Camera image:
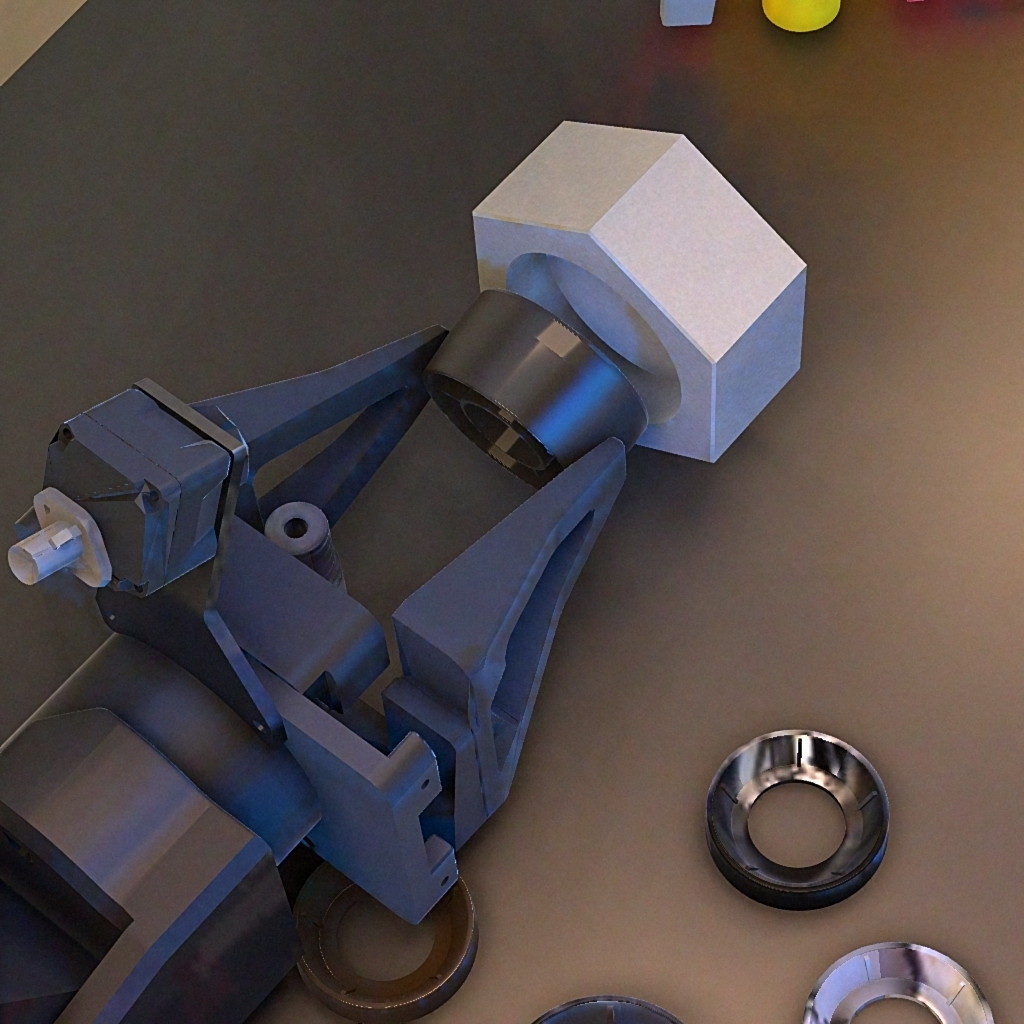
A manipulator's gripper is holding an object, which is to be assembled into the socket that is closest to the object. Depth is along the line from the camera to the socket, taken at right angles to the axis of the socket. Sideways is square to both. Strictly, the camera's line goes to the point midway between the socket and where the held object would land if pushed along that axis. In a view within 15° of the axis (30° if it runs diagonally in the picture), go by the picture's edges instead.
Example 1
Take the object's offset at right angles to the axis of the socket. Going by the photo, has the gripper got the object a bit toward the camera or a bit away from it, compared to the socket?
A bit away from the camera, 5.4 mm.

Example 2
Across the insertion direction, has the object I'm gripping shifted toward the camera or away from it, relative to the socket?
It has shifted away from the camera.

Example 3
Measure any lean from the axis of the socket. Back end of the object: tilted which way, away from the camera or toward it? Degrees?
Away from the camera, 10°

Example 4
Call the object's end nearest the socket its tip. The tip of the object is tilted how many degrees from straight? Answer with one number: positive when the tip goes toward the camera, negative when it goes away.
+10°

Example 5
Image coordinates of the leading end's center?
(565, 358)

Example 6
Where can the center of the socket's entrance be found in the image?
(592, 339)

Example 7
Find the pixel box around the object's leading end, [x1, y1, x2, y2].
[481, 285, 650, 428]

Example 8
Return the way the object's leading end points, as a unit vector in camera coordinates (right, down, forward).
[0.62, -0.76, 0.21]

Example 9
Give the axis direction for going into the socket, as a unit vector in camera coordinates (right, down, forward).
[0.63, -0.67, 0.38]

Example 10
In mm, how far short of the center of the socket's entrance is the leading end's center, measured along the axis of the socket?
5.1 mm

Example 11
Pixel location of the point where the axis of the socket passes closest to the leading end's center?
(577, 355)

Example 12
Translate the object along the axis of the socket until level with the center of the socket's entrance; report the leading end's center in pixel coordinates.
(580, 343)
